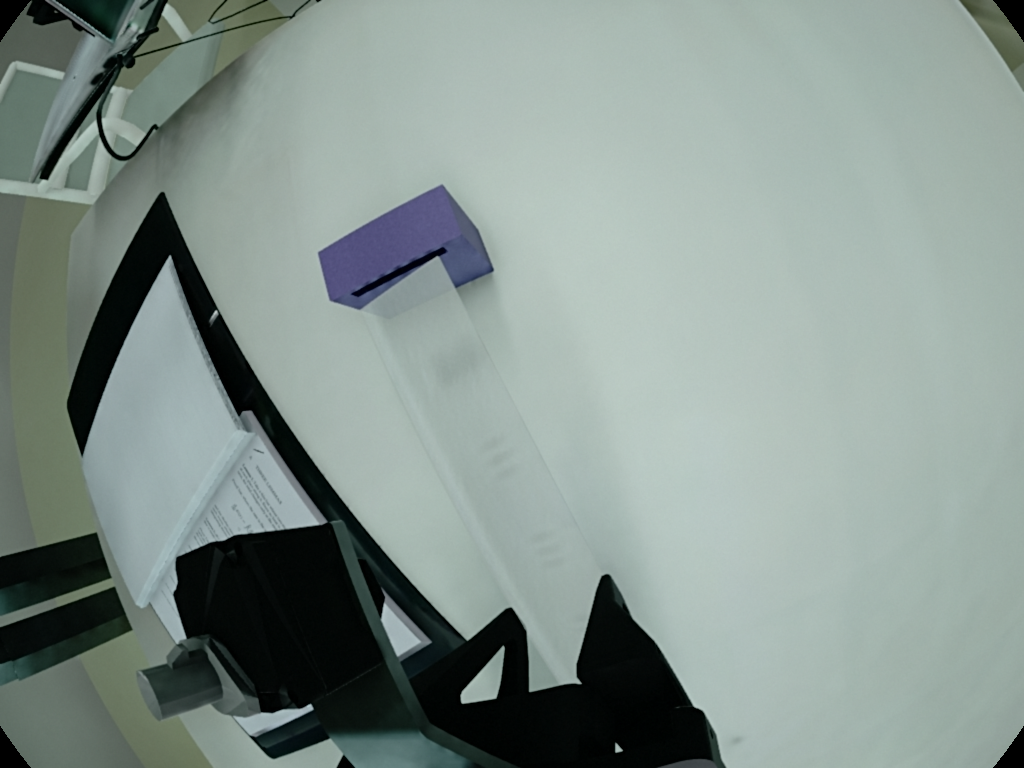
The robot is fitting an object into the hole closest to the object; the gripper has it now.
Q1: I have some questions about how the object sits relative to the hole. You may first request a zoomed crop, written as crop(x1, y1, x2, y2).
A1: crop(160, 170, 640, 650)
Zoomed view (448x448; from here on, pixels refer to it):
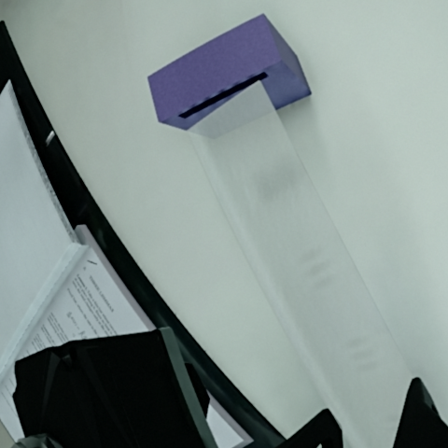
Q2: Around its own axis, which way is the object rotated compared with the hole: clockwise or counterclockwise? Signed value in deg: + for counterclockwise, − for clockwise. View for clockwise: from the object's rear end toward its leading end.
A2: +4
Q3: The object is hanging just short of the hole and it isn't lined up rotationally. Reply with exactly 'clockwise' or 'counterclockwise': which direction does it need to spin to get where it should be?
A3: clockwise
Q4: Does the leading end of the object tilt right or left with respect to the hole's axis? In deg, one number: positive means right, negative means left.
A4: -7
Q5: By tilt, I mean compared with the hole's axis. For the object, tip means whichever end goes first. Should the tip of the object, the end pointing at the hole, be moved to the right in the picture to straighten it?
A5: Yes
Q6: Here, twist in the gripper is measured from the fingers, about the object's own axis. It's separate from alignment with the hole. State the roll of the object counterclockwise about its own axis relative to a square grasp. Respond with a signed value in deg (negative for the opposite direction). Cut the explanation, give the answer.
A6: 0
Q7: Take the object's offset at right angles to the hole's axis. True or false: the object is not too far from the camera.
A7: True
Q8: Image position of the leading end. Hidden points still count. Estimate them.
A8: x=221, y=106
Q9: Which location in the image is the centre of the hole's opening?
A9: x=222, y=95
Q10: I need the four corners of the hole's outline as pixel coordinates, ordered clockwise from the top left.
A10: x=177, y=115, x=264, y=71, x=269, y=76, x=184, y=118
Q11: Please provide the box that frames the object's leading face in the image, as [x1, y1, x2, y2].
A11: [185, 80, 260, 131]
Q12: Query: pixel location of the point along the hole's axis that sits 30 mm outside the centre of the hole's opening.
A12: x=240, y=152
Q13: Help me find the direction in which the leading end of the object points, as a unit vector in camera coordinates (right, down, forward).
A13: [-0.46, -0.89, 0.07]
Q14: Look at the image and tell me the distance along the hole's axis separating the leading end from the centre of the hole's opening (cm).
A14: 0.77
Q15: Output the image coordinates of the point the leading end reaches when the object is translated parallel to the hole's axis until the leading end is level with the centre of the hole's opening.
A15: x=217, y=92
